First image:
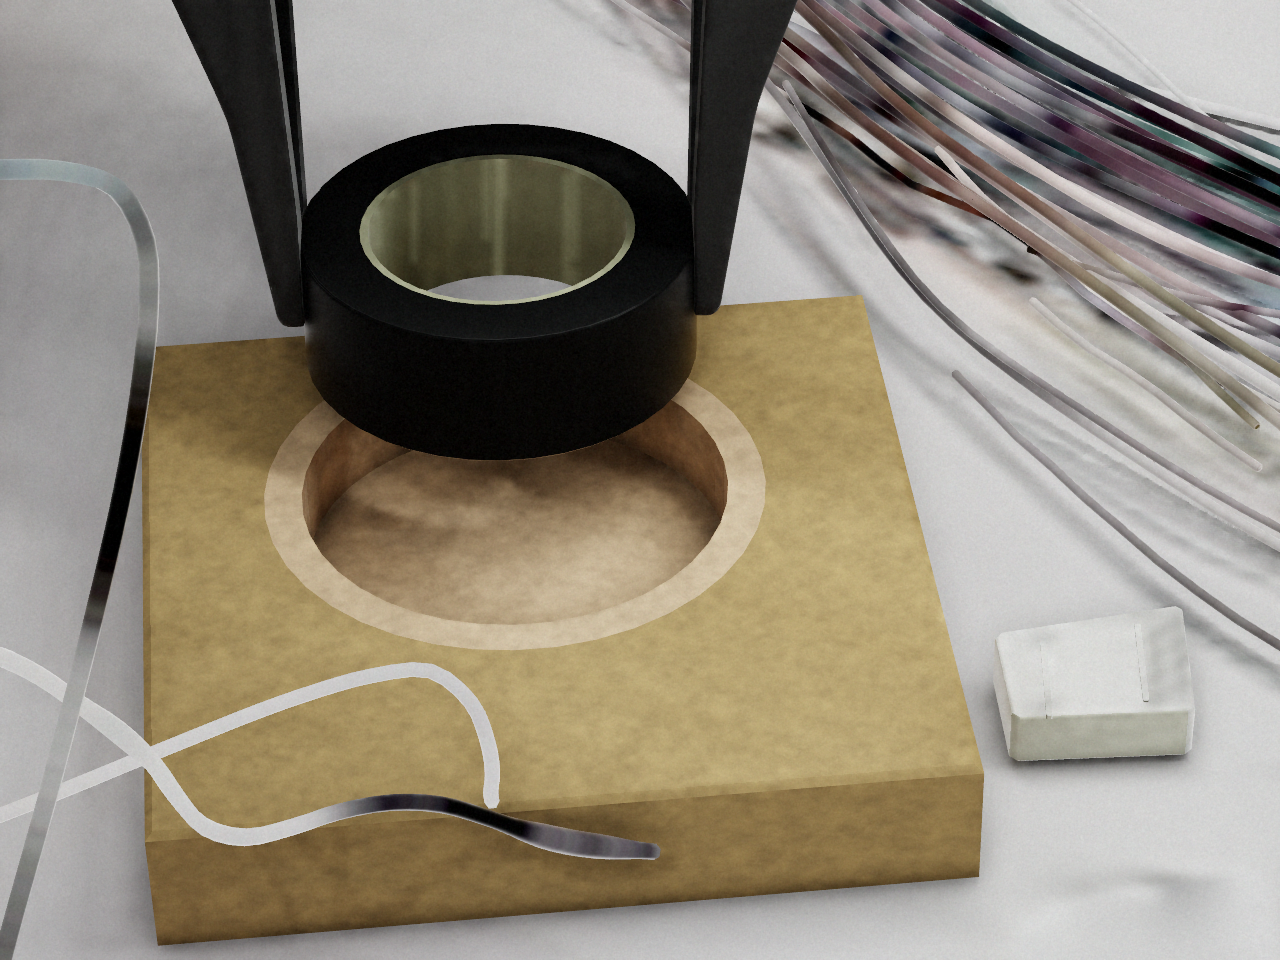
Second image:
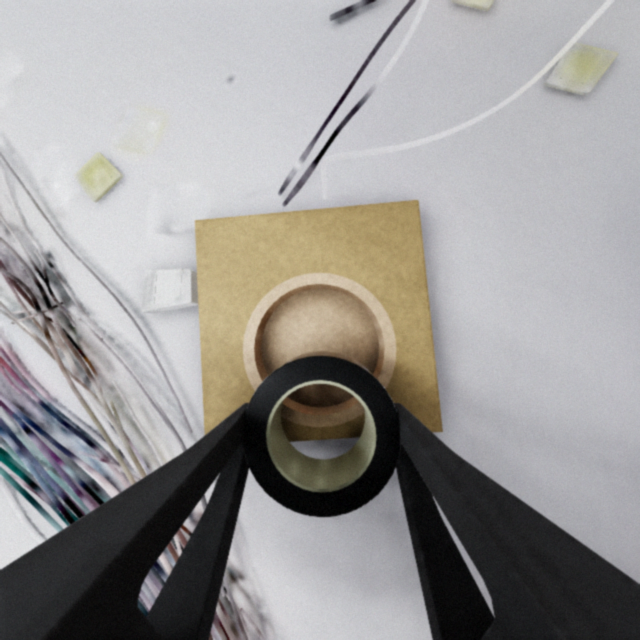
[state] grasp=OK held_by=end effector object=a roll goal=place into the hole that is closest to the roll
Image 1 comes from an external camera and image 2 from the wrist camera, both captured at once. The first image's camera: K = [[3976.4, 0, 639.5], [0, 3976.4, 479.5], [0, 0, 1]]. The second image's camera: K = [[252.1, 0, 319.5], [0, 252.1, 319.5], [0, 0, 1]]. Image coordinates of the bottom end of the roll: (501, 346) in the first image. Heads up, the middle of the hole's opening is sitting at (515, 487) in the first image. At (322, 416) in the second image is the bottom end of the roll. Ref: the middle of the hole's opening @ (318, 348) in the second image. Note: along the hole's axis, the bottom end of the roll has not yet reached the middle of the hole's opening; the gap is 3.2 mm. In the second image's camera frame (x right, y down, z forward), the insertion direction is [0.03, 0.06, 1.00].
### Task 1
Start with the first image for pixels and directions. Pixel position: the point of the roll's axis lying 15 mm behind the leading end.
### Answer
(498, 261)
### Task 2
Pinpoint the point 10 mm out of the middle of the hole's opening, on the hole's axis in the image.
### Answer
(512, 431)
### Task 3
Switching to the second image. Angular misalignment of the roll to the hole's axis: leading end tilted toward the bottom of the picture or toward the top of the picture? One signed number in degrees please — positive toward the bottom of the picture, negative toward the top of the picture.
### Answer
-1
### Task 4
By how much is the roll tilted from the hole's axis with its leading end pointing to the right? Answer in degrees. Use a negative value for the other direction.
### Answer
0
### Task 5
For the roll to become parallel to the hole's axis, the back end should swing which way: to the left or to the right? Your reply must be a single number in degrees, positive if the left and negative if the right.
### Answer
0
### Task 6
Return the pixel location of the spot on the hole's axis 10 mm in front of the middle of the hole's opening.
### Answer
(317, 349)
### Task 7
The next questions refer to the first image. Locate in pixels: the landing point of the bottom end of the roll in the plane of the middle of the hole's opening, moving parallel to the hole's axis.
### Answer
(502, 364)
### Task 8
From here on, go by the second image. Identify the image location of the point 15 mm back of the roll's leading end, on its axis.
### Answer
(321, 429)
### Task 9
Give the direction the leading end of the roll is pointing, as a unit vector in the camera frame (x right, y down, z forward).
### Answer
[0.04, 0.04, 1.00]
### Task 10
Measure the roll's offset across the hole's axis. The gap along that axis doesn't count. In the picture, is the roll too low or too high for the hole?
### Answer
It's too low in the picture.
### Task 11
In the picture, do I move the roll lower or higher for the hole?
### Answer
Move it higher in the picture.
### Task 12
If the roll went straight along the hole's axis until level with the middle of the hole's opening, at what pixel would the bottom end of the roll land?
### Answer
(322, 413)
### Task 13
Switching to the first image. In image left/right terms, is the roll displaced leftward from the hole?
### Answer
Yes
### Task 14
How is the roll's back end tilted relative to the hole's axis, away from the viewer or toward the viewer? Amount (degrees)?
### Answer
Away, 1°
